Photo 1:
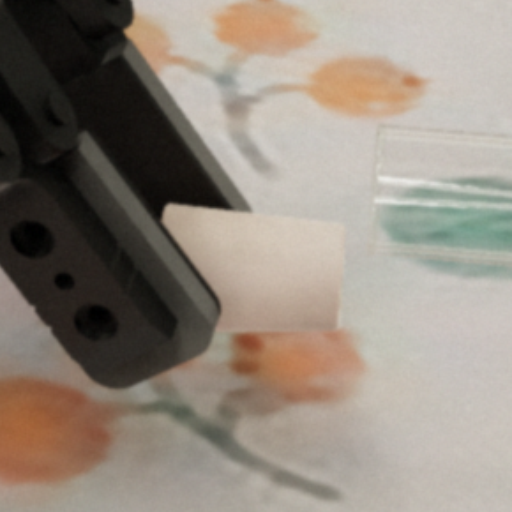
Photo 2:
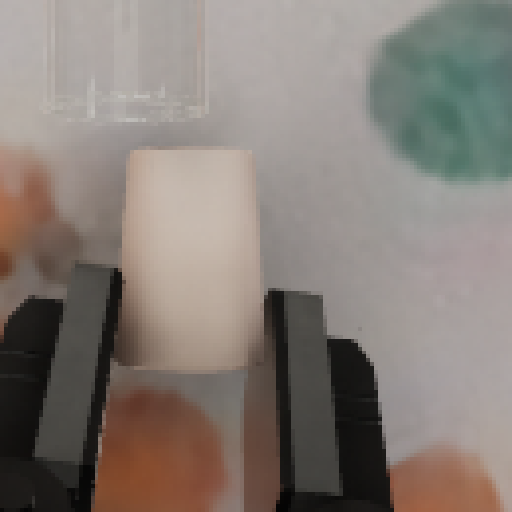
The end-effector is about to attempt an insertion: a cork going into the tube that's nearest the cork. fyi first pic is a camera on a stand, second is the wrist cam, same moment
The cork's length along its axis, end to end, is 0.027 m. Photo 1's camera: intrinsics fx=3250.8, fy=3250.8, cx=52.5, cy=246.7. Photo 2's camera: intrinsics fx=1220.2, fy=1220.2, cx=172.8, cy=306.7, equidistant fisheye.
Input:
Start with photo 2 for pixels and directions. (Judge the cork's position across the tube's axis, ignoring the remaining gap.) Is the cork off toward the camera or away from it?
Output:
away
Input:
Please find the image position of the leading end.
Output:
[191, 150]
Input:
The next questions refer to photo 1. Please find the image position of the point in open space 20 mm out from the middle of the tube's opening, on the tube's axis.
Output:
[238, 178]
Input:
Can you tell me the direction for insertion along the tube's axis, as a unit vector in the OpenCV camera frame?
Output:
[0.99, 0.08, -0.08]
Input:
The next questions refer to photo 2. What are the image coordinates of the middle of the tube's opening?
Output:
[125, 113]
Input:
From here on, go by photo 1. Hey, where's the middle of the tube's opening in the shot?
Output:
[372, 189]
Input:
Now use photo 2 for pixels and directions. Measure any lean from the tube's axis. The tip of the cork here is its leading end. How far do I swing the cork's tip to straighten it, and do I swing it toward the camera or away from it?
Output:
2.3°, away from the camera
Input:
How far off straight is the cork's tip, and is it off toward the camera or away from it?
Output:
2.3°, toward the camera
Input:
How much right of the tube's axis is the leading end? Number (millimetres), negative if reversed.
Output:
8.1
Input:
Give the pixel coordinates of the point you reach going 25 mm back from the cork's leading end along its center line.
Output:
[189, 347]
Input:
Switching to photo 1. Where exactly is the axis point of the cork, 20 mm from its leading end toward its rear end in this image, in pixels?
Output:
[208, 270]
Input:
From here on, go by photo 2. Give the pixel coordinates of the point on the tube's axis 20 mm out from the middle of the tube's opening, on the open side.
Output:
[124, 283]
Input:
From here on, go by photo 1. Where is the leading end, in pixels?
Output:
[342, 277]
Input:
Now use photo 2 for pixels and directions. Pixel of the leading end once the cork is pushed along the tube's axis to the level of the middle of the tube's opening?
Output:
[191, 124]
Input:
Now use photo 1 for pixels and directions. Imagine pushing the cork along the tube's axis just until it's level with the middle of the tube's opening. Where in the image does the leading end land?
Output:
[364, 279]
